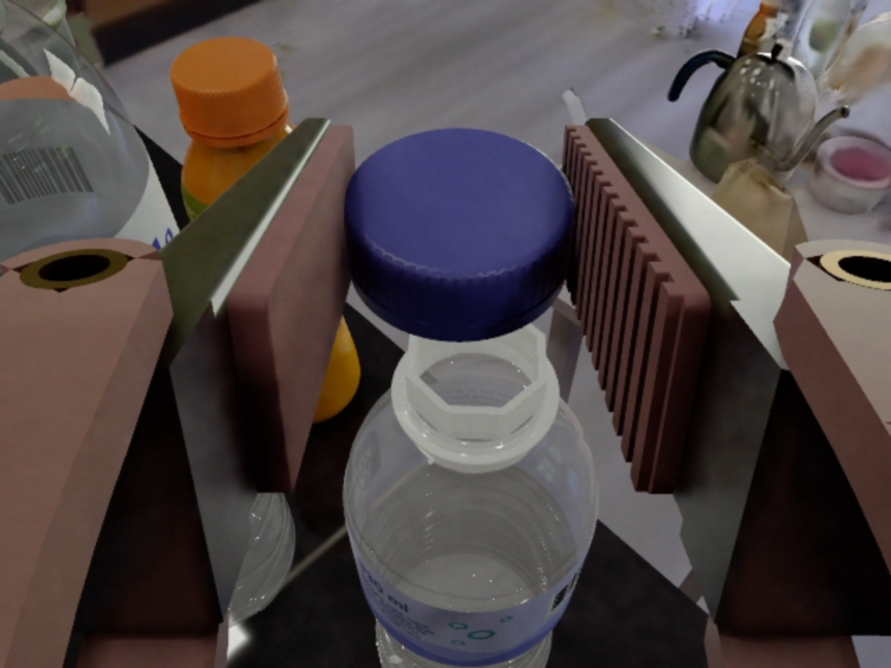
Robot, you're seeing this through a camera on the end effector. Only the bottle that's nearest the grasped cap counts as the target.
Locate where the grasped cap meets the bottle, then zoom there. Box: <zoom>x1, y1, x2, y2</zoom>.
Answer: <zoom>190, 80, 670, 560</zoom>
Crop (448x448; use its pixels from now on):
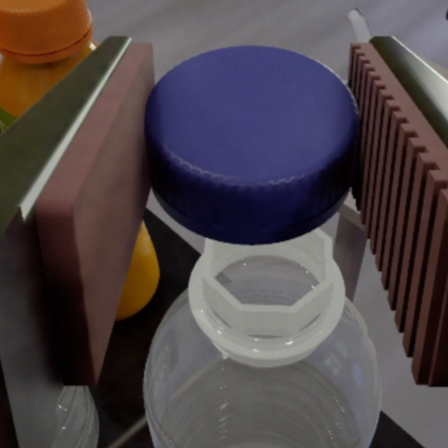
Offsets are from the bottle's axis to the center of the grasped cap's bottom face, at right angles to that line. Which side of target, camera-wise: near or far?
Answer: Near.
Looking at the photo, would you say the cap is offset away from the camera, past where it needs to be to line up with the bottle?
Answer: No
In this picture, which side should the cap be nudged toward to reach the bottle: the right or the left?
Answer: It should be nudged toward the right.
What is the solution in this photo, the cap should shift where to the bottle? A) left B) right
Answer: B
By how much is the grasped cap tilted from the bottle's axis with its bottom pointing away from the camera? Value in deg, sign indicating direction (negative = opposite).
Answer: -1
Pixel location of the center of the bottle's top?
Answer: [268, 256]
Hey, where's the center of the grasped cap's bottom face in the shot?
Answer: [250, 165]
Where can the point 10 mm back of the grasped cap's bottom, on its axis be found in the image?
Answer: [251, 116]
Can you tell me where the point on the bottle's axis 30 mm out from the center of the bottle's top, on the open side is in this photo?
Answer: [273, 139]
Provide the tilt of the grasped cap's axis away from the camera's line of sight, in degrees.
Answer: 45 degrees
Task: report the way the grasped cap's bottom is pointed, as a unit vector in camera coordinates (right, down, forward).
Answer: [0.00, 0.63, 0.78]
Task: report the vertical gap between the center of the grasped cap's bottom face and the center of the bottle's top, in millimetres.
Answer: 27 mm
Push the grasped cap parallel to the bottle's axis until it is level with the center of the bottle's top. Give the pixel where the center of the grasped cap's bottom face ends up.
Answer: [249, 268]
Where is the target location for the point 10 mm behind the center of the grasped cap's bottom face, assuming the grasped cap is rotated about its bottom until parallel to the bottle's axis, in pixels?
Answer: [251, 116]
